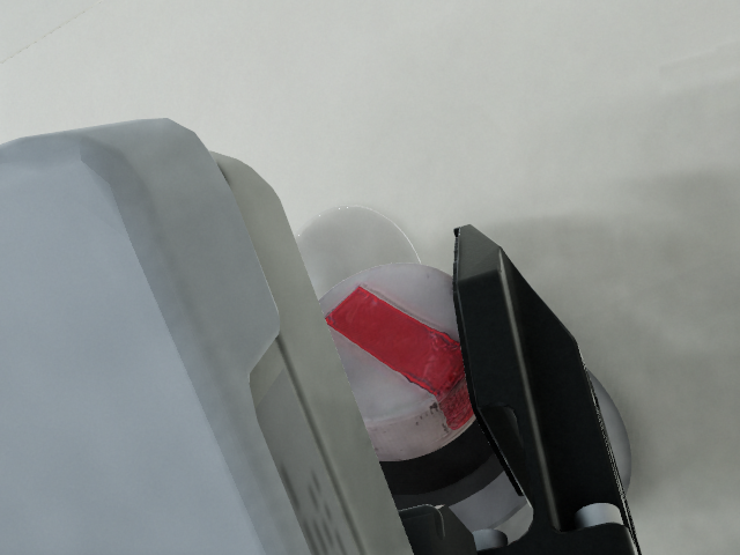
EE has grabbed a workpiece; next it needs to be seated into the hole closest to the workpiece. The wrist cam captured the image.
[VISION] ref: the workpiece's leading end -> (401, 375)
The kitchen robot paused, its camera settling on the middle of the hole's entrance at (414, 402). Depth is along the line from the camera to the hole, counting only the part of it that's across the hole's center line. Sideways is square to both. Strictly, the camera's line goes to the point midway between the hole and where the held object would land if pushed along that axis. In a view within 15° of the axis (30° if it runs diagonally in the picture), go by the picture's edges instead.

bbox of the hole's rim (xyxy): [322, 321, 513, 495]
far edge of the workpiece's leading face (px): (369, 313)
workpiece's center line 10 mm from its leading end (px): (387, 348)
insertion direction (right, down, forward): [0.30, 0.62, 0.72]
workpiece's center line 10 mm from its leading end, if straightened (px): (388, 349)
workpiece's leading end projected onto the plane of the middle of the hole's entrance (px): (411, 394)
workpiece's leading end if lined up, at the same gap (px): (405, 383)

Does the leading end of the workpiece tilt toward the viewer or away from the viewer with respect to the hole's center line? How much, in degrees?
1.0° toward

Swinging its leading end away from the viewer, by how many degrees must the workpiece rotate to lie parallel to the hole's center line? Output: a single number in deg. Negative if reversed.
+1.0

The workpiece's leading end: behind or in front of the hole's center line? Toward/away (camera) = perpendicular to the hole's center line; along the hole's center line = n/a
behind
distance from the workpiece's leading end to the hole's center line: 2.0 mm
